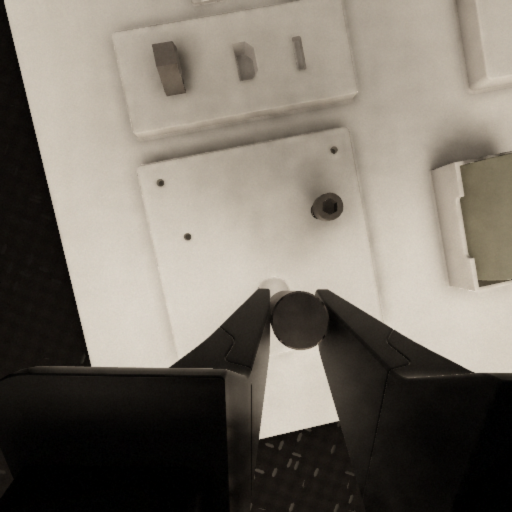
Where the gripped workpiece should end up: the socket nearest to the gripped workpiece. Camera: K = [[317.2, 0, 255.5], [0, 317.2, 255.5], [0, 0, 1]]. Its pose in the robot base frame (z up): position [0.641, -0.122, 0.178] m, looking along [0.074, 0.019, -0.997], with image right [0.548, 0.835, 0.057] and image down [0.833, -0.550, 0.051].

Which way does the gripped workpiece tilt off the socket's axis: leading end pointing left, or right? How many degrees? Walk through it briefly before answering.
Leading end at [285, 309]
30 mm back along its center line: [293, 314]
If it were straight, that would be at [299, 328]
The difference has a component of 5.8 px left
At about 2.96 px/mm, that's 5.8 / 2.96 = 2.0 mm
Its rear end leans asin(2.0 / 30) = 4° that way, so its leading end points right
Answer: right, 4°

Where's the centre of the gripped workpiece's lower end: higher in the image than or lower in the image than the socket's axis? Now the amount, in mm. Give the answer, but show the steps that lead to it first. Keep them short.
Leading end at [285, 309], socket at [273, 293]
Gap along the axis ≈ 30.0 mm
Pushed straight in, it lands at [277, 296]
Its miss has a component of 3.8 px down in the image
Scale that way ≈ 1.9 px/mm
Offset = 3.8 / 1.9 = 2.0 mm
Answer: lower, 2.0 mm

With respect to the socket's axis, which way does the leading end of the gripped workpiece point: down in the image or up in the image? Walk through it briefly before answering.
Leading end at [285, 309]
30 mm back along its center line: [293, 314]
If it were straight, that would be at [299, 328]
The difference has a component of 13.7 px up in the image
At about 2.95 px/mm, that's 13.7 / 2.95 = 4.6 mm
Its rear end leans asin(4.6 / 30) = 9° that way, so its leading end points down in the image
Answer: down

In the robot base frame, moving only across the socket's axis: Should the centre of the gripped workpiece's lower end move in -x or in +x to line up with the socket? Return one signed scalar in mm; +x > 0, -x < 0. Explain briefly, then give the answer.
Move right ≈ -1.7 mm, along [0.55, 0.84, 0.00]
Move down in the image ≈ -2.0 mm, along [0.84, -0.55, 0.00]
x: -1.7 × 0.55 + -2.0 × 0.84 = -2.6 mm
Answer: -2.6

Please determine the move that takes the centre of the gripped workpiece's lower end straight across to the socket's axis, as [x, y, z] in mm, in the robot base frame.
[-2.6, -0.3, 0.0]

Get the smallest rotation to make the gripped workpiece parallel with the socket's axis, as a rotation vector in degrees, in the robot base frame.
[2, 10, 0]

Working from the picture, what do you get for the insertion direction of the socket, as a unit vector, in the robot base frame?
[0.00, 0.00, -1.00]

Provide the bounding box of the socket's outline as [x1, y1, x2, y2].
[257, 276, 290, 309]

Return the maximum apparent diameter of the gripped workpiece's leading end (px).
38 px

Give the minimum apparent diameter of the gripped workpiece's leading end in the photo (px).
37 px

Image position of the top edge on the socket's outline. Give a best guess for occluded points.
[273, 276]

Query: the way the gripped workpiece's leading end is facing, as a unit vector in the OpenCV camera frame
[0.01, 0.10, 0.99]

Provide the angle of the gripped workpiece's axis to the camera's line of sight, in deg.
6°

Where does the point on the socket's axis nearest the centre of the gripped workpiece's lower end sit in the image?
[281, 304]
